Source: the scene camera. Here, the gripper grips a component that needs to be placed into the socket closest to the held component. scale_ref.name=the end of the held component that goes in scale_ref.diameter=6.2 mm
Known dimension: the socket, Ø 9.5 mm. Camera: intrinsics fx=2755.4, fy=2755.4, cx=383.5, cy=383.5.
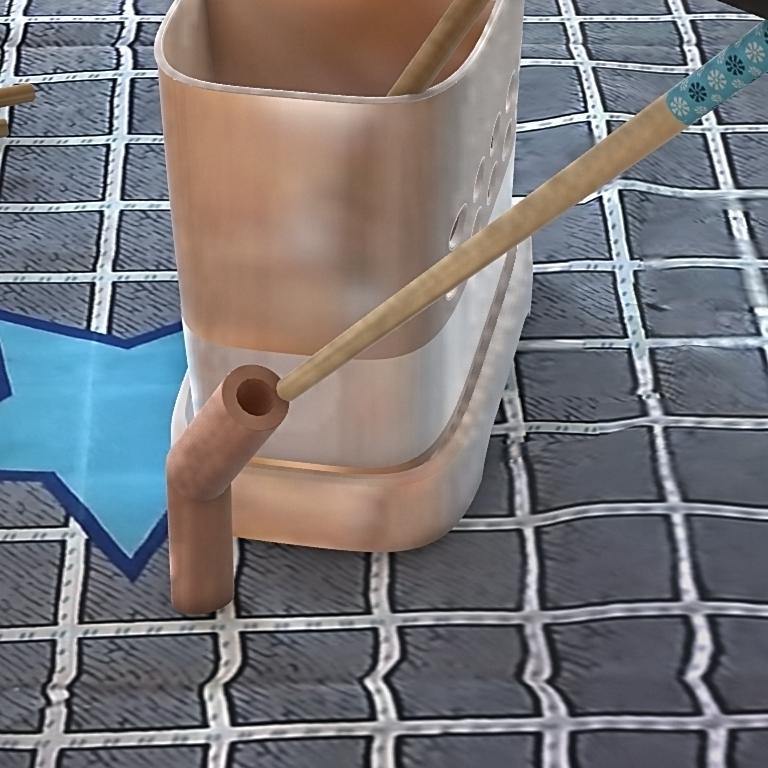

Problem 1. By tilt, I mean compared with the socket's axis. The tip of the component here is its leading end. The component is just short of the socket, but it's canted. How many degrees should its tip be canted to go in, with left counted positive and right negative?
-11°
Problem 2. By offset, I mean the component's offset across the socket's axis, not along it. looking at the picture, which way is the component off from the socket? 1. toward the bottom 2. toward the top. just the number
2
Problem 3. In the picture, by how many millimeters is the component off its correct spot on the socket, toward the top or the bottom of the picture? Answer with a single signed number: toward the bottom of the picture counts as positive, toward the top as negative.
-2.2 mm
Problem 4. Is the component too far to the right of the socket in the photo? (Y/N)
Y
